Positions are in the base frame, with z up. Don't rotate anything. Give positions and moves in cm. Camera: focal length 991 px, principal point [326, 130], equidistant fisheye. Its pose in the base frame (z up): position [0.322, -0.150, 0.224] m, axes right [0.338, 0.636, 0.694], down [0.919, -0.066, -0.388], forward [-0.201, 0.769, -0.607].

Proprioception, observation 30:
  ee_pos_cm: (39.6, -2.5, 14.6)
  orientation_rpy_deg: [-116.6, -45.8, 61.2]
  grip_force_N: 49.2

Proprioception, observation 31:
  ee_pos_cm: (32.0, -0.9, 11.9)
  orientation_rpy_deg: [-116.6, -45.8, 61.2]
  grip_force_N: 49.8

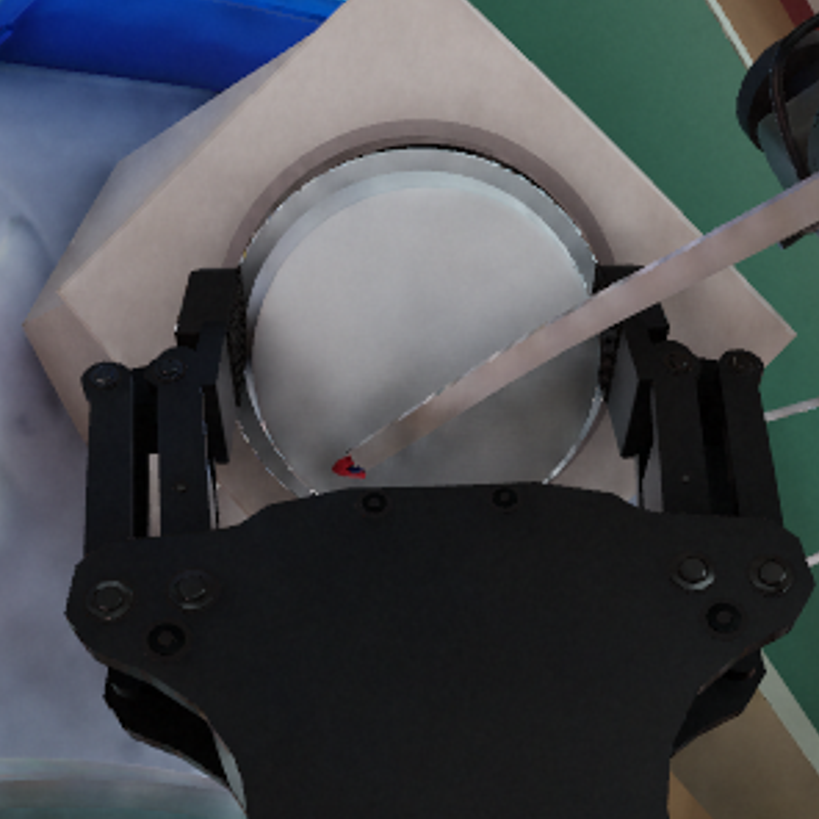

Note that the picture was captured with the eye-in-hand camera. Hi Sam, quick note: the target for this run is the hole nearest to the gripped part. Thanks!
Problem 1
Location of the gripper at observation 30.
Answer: (39.6, -2.5, 14.6)

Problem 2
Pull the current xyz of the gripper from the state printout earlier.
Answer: (32.0, -0.9, 11.9)
